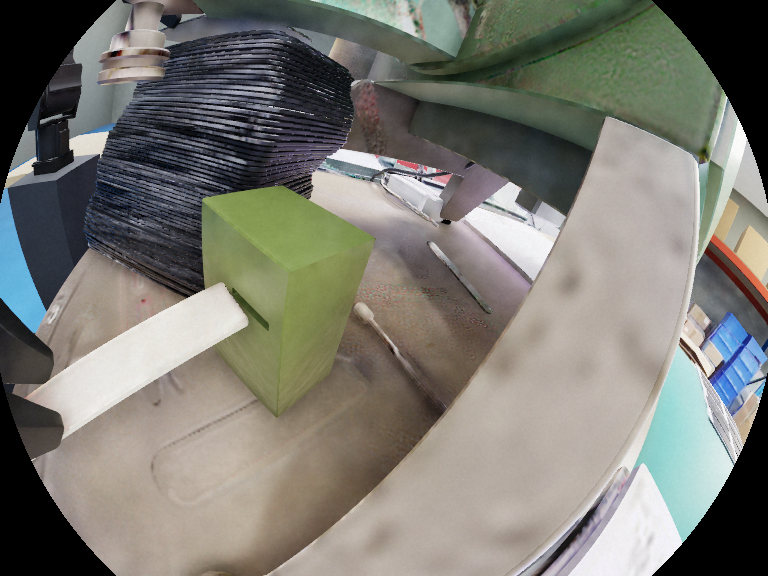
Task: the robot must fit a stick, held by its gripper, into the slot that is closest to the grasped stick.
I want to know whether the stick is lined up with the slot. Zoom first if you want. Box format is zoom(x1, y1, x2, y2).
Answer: zoom(20, 170, 290, 440)
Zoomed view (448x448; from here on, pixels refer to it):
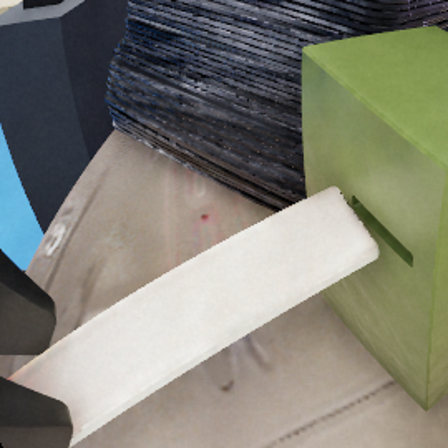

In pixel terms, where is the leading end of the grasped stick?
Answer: (357, 218)

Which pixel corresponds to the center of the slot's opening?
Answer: (380, 229)

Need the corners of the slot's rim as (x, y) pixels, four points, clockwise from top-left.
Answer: (352, 193), (413, 255), (412, 268), (352, 207)

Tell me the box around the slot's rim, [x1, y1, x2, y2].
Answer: [352, 193, 413, 268]

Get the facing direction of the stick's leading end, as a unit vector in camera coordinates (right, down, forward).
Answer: [0.63, -0.41, 0.66]

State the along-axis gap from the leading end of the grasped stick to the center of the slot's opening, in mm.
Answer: 1.7 mm

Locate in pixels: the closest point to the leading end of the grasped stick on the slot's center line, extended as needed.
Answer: (372, 233)

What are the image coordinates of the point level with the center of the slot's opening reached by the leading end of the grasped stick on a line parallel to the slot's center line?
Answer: (364, 214)

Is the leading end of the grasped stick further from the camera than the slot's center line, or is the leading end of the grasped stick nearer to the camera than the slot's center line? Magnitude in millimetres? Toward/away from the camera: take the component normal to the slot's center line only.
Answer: Further, 3.5 mm

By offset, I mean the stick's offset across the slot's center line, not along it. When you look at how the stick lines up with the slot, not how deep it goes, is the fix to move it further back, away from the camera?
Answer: No

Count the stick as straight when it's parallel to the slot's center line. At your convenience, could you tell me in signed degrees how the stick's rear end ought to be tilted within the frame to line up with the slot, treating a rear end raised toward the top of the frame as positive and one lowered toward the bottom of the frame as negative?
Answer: +2°

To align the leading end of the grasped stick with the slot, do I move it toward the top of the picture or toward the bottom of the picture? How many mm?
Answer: Down, 3.5 mm

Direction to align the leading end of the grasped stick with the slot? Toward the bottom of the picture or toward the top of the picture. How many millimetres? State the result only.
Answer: Down, 3.5 mm

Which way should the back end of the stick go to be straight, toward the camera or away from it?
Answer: Toward the camera, by 11°.

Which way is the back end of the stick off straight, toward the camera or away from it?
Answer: Away from the camera, by 11°.
